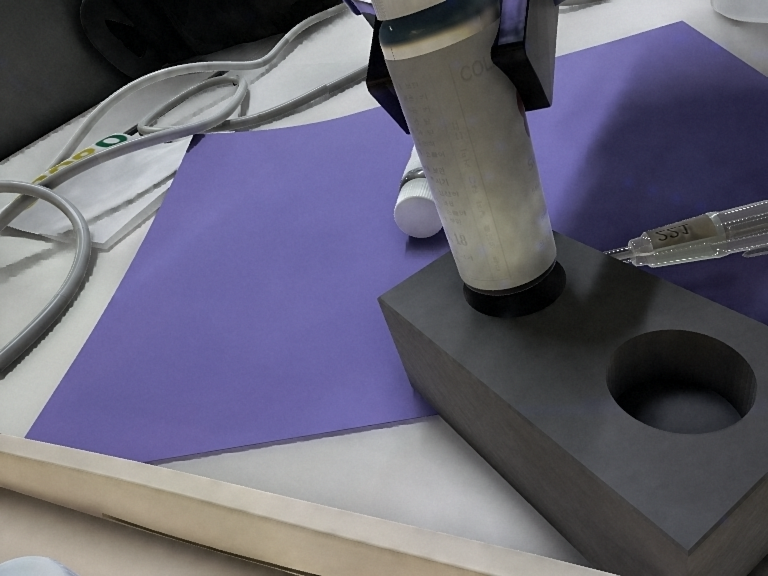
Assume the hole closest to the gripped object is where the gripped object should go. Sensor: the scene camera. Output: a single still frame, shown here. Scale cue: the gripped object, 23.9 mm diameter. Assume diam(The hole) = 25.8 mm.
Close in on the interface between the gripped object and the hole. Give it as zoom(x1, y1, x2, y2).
zoom(300, 0, 760, 460)
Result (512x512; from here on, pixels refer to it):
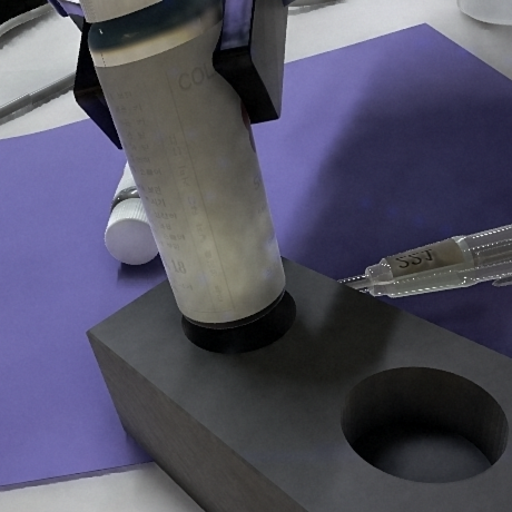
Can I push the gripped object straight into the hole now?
Not yet. Swing the gripped object's top 4° right and 4° to the near side, pivoting on its bottom. Then push it straight in.
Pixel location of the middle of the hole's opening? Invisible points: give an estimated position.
(237,314)
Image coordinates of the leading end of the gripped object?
(232,299)
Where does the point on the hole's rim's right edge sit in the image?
(295,303)
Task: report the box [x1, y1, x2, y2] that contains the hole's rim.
[181, 279, 296, 353]
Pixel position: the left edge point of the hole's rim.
(181,324)
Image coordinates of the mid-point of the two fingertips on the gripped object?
(175,112)
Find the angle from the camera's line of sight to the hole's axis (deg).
50°
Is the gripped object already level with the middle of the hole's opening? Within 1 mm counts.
No
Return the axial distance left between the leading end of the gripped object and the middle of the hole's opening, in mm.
5 mm
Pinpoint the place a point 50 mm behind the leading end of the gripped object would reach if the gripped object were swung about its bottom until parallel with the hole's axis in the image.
(191,79)
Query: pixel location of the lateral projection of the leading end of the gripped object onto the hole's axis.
(234,297)
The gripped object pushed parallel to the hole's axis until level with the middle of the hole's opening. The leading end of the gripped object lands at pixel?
(235,315)
